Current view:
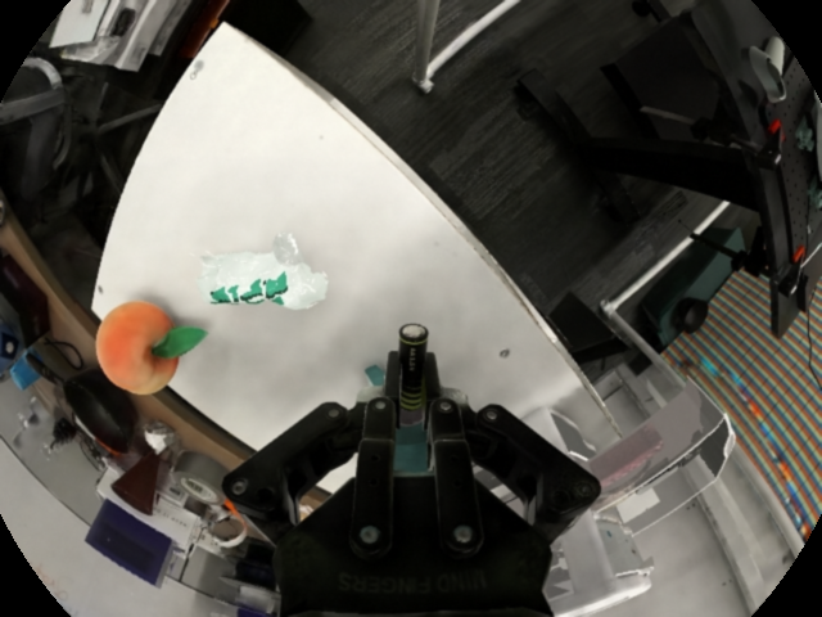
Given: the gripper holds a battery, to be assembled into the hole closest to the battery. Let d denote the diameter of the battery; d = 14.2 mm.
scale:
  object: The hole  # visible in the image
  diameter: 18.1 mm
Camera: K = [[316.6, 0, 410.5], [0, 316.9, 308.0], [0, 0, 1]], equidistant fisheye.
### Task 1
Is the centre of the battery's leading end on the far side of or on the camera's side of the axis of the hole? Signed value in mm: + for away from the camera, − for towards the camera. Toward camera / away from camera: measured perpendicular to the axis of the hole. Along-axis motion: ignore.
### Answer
-3.1
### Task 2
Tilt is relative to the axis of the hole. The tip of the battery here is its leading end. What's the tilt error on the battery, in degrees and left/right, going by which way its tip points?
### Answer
11.9° left
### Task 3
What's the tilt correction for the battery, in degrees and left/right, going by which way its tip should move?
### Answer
11.9° right
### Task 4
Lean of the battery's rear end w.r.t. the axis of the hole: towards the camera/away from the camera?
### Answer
towards
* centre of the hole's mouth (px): (410, 413)
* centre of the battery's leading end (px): (409, 403)
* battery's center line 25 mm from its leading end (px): (411, 371)
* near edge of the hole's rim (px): (413, 423)
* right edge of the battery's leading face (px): (420, 402)
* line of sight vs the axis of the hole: 44.5°
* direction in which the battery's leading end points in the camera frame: [-0.04, 0.86, 0.50]
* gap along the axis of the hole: 10.7 mm
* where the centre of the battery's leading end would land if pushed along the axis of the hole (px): (412, 416)
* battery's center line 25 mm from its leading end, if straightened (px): (400, 370)
